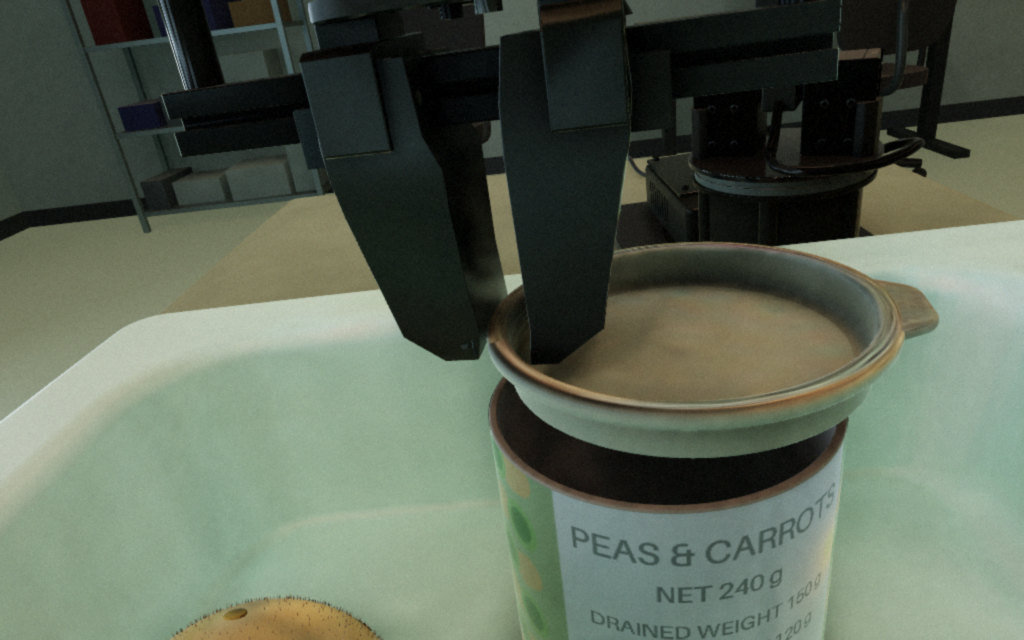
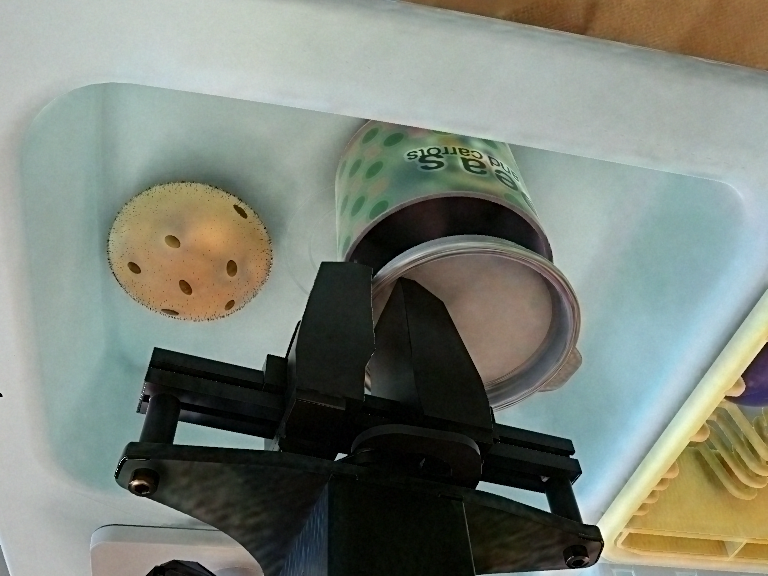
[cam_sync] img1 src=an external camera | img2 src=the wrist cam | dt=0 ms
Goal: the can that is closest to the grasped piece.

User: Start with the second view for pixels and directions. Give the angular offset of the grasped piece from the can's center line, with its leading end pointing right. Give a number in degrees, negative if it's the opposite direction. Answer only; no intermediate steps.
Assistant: 0.5

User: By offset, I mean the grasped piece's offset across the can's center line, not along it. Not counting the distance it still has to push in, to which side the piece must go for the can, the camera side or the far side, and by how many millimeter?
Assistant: To the camera side, 5.3 mm.

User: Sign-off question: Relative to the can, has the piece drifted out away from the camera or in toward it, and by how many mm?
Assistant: Out away from the camera, 5.3 mm

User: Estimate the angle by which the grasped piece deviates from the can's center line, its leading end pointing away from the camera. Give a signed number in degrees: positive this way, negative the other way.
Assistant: 1.2

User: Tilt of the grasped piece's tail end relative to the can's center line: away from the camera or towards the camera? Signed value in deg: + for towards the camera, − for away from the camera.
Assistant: 1.2
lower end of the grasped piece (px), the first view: (681, 355)
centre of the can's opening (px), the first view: (658, 393)
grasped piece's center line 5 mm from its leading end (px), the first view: (680, 329)
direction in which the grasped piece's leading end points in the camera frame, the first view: [0.13, 0.90, 0.41]
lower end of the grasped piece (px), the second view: (458, 318)
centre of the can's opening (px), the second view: (446, 284)
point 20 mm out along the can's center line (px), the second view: (456, 330)
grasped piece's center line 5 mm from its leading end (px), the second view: (461, 330)
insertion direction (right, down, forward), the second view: [-0.07, -0.64, 0.77]
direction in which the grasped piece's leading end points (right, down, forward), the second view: [-0.06, -0.62, 0.78]
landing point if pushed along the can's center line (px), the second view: (453, 296)
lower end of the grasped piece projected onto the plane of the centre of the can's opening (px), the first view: (682, 404)

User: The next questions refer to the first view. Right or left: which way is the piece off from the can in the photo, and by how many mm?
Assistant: Right, 4.2 mm

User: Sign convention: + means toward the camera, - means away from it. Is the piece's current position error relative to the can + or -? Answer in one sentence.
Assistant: The error is +.

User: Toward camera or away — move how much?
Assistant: 3.5 mm away from the camera.
